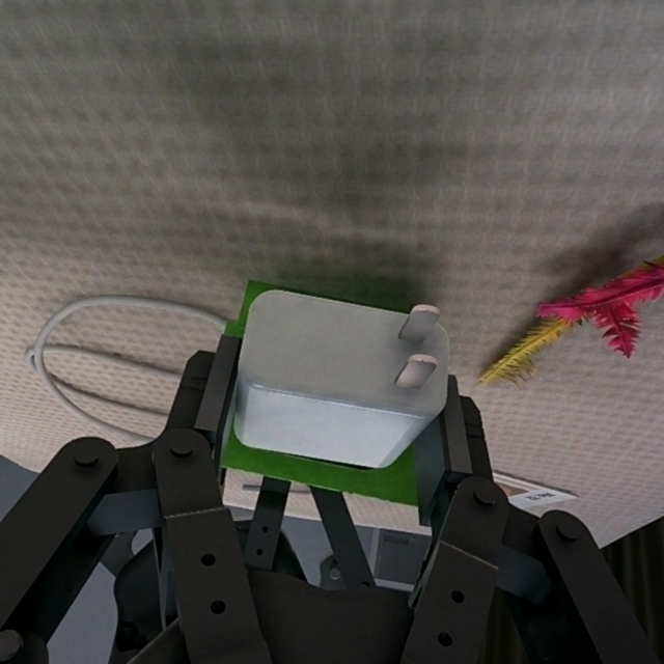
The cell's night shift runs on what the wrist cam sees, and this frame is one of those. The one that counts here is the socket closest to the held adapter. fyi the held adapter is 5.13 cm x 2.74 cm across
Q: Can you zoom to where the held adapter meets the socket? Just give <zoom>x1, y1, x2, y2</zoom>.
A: <zoom>100, 230, 440, 570</zoom>
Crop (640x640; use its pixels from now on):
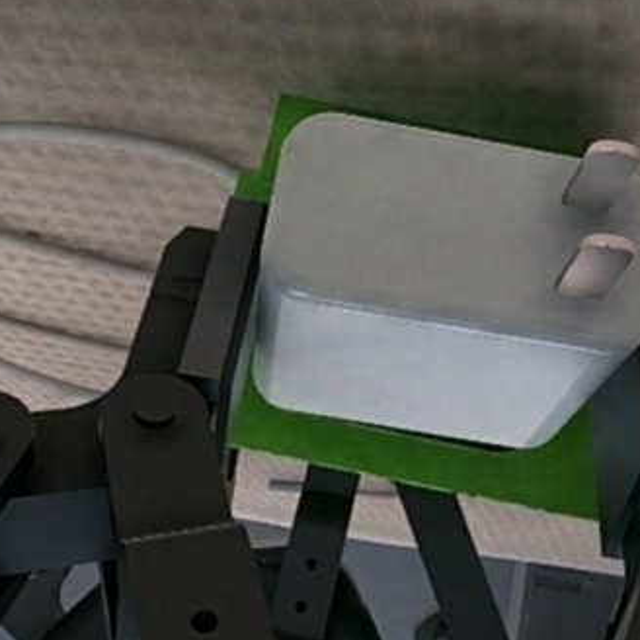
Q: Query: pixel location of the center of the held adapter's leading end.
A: (413, 351)
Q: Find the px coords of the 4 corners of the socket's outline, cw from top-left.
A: (282, 241), (572, 303), (541, 465), (245, 403)
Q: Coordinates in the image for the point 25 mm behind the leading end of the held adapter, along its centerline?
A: (436, 299)
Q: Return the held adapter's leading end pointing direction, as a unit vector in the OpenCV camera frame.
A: [-0.16, 0.43, 0.89]
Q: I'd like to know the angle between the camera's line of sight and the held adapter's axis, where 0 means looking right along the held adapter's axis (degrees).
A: 20
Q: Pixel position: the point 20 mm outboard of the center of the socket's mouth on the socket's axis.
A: (415, 350)
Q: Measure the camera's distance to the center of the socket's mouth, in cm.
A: 22.2 cm
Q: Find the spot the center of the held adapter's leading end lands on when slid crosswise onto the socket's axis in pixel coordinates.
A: (413, 351)
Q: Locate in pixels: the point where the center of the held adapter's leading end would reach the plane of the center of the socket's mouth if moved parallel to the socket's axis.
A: (410, 353)
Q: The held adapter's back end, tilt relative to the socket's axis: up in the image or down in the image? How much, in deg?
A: 17° up
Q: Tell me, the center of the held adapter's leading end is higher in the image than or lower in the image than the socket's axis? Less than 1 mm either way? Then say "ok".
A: ok
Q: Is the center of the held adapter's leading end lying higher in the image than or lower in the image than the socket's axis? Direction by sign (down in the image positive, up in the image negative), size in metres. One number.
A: 0.0001
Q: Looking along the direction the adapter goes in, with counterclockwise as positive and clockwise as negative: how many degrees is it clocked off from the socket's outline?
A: 3°
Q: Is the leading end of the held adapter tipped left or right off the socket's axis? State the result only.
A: left
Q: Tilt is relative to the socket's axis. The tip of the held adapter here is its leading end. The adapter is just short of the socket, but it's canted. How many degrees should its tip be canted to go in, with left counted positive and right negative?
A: -6°
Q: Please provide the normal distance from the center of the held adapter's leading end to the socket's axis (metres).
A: 0.0001
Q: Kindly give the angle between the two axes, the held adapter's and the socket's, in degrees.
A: 18
